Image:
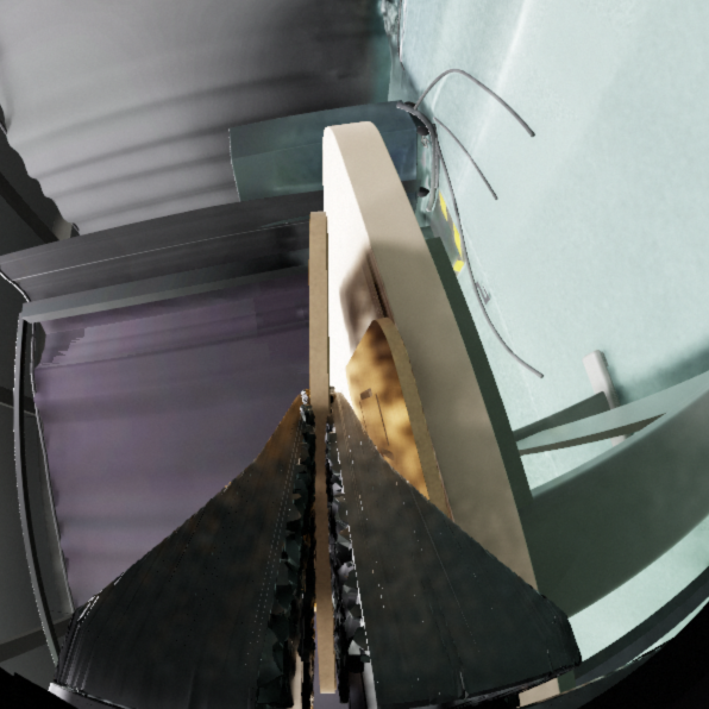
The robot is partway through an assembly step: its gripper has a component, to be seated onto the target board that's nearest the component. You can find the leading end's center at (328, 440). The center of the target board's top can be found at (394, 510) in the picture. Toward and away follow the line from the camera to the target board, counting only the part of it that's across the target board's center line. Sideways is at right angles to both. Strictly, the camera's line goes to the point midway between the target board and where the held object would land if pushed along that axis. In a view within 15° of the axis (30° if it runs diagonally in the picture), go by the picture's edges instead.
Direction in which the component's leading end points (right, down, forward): [1.00, -0.01, 0.03]
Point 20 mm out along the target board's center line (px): (346, 523)
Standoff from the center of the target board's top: 19.1 mm
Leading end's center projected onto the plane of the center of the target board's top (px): (377, 429)
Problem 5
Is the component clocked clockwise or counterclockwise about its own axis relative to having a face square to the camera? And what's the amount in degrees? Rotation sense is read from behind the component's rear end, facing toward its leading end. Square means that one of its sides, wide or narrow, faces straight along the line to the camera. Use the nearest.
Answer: 12.5° clockwise
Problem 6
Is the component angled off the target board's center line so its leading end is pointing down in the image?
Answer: Yes
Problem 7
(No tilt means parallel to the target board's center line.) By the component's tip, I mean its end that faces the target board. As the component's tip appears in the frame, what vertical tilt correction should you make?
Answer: Tip tilted up
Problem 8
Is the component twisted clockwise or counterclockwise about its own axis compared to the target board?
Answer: Clockwise
